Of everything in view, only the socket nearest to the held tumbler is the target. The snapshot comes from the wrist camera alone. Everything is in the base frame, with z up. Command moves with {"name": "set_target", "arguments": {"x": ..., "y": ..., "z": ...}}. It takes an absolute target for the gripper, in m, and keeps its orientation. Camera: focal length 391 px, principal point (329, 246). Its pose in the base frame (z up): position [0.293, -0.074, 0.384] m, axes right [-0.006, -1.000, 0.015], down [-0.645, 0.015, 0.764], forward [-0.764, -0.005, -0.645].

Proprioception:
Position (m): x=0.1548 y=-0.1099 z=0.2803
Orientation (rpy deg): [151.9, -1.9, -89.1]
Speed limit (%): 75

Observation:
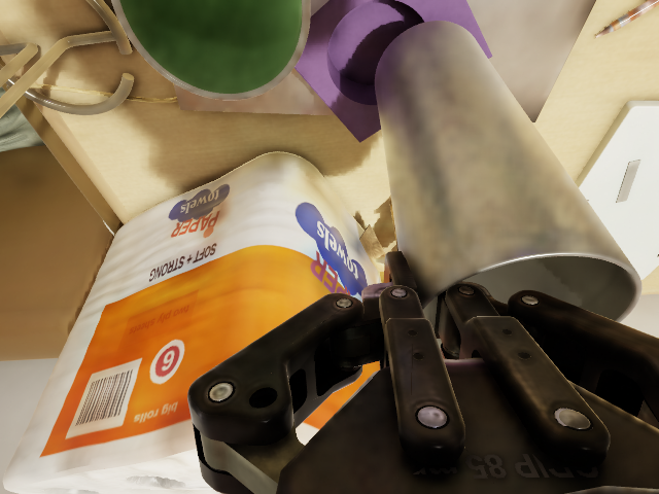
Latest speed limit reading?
75%
